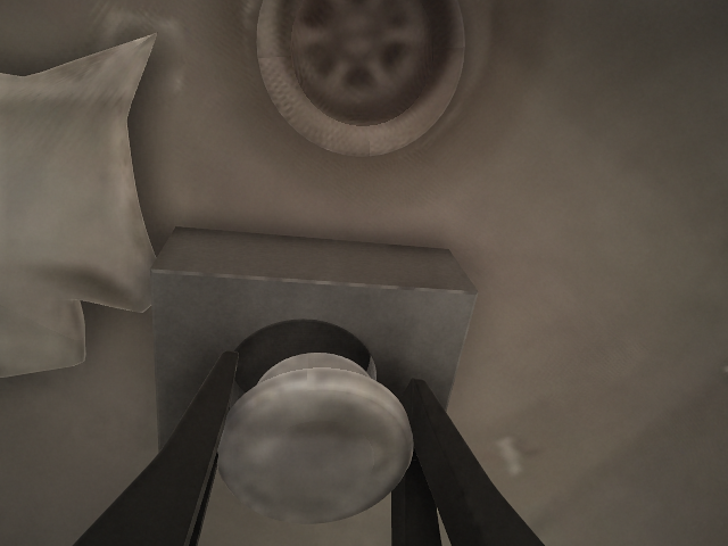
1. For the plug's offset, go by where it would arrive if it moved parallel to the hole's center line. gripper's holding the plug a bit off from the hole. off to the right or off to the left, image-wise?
to the right
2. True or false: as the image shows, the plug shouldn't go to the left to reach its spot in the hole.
False
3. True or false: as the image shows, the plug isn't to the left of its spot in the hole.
True
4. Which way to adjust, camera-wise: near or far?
Near.
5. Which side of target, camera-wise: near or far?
Far.
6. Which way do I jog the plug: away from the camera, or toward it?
toward
